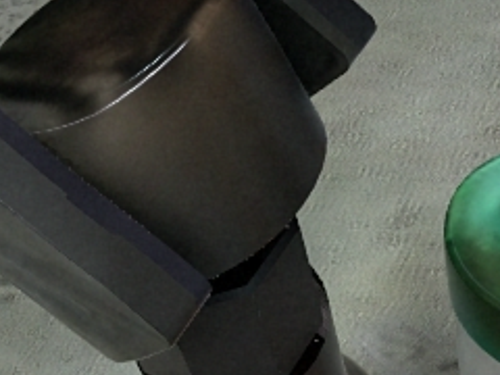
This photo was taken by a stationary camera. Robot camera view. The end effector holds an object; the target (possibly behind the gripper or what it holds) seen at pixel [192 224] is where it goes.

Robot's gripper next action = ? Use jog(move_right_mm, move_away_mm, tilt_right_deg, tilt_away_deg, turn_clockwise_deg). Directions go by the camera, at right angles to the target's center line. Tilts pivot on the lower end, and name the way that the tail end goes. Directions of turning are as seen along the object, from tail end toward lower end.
jog(-3.0, 2.4, 13, -13, 0)
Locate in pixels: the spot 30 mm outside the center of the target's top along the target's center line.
(128, 56)
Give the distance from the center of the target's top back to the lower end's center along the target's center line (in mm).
8.7 mm
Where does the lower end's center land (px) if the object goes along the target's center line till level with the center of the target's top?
(218, 229)
